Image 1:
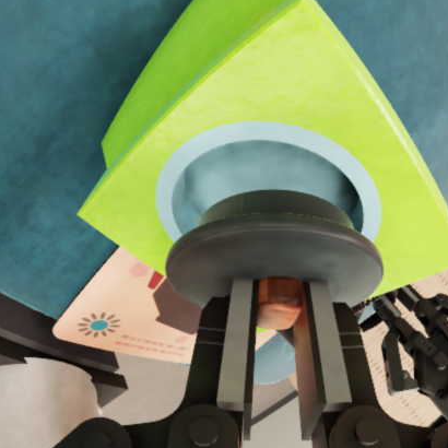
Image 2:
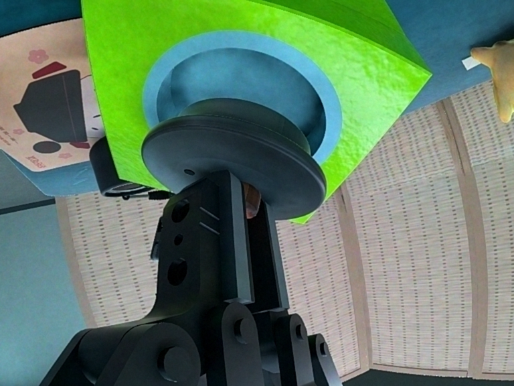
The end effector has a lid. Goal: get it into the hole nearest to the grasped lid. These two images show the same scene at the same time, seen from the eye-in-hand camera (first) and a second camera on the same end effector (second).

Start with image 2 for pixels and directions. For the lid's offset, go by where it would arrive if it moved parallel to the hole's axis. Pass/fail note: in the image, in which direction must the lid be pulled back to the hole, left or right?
Left
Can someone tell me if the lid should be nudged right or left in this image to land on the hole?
It should be nudged left.
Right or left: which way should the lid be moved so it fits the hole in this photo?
left
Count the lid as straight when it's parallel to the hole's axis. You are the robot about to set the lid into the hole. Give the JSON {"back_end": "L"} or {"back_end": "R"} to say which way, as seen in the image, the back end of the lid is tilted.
{"back_end": "L"}
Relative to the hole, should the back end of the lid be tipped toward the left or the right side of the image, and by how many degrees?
Toward the right side, 3 degrees
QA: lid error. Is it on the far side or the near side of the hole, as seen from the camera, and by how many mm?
Far side, 2.4 mm
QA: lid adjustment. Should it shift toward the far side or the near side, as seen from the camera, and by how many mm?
Near side, 2.4 mm
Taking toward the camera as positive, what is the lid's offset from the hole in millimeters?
-2.4 mm
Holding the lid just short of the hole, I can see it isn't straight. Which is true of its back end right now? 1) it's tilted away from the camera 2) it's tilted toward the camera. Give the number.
1
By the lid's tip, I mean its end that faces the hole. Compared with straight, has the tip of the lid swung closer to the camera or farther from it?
closer
